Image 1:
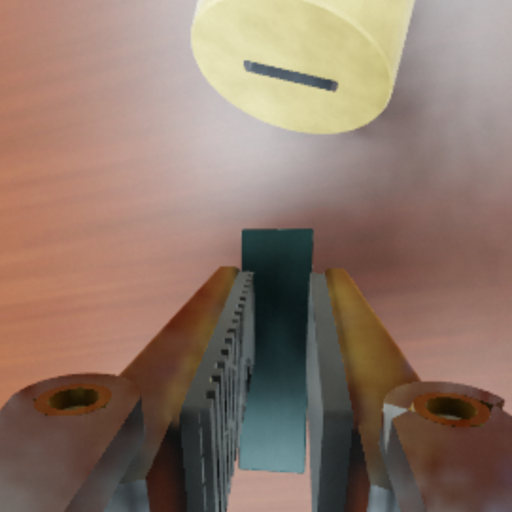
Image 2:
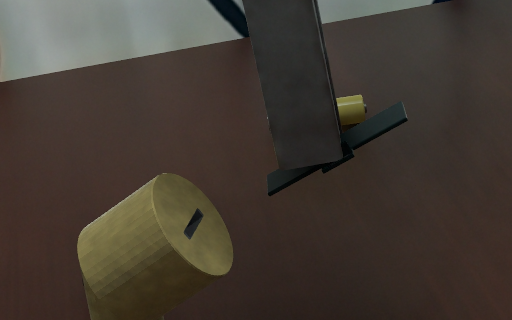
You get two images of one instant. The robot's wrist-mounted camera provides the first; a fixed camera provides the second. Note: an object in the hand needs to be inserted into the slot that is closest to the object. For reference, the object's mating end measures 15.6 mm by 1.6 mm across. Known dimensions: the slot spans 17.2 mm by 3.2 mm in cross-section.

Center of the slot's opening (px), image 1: [290, 76]
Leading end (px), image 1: [277, 229]
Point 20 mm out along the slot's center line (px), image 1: [267, 172]
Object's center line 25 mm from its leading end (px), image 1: [274, 346]
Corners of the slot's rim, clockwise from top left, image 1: [249, 61], [332, 80], [330, 90], [250, 71]
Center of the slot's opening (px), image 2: [193, 223]
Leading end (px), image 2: [267, 186]
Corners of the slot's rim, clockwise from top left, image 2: [197, 209], [202, 216], [190, 238], [184, 231]
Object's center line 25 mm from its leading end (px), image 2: [331, 151]
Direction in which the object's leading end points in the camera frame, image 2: [-0.86, 0.48, 0.19]
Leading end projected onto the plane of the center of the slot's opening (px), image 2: [205, 228]
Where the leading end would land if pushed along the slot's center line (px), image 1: [309, 94]
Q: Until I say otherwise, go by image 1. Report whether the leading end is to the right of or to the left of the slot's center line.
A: Right
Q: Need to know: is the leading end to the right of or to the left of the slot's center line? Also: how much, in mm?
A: 5 mm right
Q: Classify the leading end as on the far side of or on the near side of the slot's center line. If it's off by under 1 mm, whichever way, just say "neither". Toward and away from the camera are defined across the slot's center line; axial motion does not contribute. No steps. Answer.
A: Far side
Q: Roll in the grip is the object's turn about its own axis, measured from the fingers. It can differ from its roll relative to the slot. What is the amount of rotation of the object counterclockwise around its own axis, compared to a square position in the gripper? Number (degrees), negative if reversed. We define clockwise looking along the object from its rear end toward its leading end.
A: 8
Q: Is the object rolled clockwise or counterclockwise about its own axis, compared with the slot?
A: Counterclockwise
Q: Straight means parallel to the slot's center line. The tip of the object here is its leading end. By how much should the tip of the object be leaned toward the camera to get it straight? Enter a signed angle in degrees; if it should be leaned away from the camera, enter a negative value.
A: -7°
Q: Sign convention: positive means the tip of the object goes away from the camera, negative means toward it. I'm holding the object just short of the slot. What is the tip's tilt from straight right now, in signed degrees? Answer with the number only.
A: -7
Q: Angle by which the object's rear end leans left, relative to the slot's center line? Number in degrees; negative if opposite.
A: -13
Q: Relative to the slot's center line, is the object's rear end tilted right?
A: Yes
